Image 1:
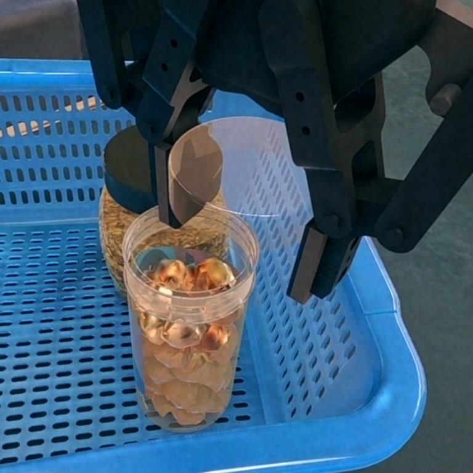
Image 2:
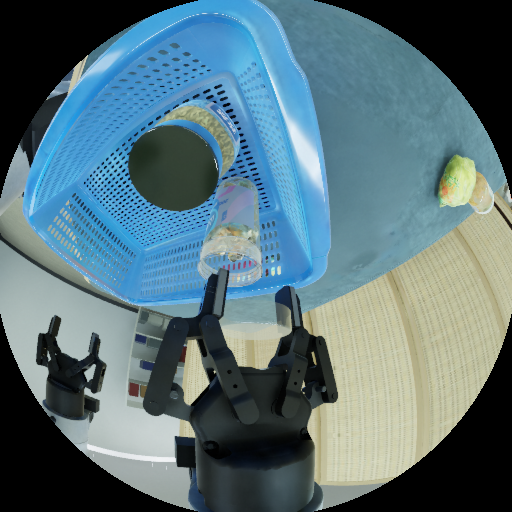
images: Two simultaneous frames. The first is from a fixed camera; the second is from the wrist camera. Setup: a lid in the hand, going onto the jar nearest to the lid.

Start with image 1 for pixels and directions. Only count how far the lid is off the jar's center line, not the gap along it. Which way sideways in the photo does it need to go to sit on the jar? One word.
left
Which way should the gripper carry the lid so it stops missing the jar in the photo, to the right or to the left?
It should carry it to the left.
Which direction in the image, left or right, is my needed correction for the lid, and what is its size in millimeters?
Left, 19.2 mm
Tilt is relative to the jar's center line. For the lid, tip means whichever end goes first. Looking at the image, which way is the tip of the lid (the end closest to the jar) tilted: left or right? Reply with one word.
right
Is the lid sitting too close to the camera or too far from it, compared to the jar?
Too close
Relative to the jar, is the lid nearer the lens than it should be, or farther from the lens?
Nearer
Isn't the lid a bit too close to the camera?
Yes
